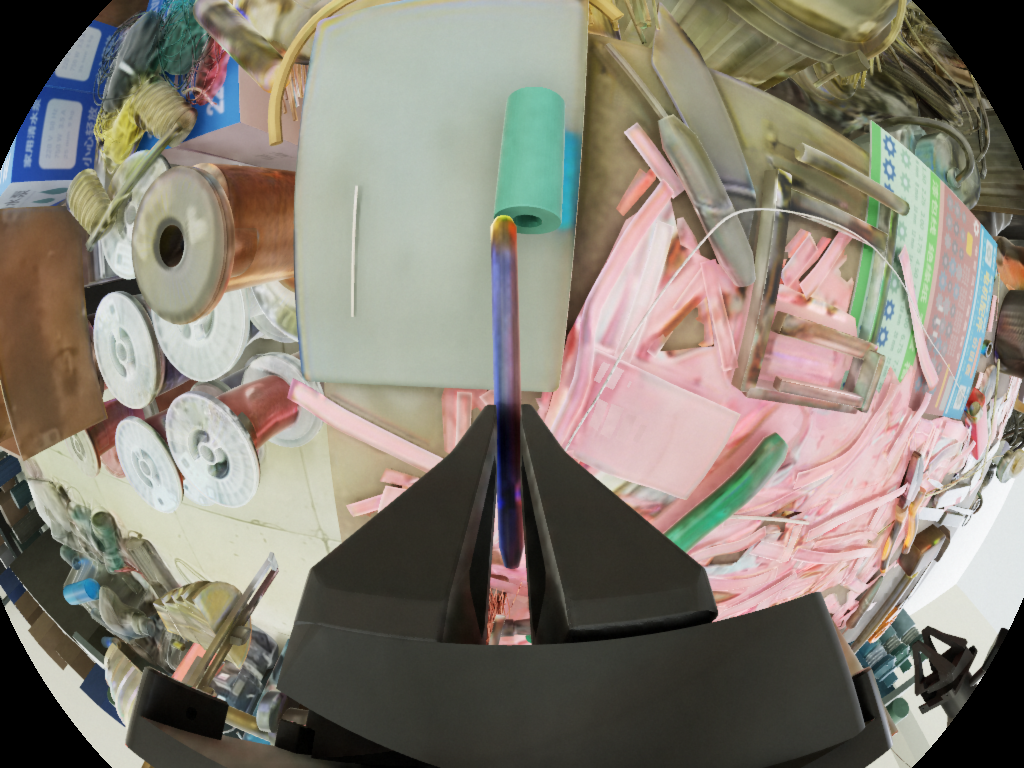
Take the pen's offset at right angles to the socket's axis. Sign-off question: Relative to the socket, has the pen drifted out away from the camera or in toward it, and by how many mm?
In toward the camera, 2 mm
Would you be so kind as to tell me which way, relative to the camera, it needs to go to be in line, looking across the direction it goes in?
Away from the camera
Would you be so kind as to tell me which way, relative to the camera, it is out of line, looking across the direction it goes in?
Toward the camera
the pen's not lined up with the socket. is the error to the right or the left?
to the left
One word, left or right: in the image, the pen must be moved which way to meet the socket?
right
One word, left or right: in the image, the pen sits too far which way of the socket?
left
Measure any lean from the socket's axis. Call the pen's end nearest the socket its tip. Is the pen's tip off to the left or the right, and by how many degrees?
The left, 5.8°
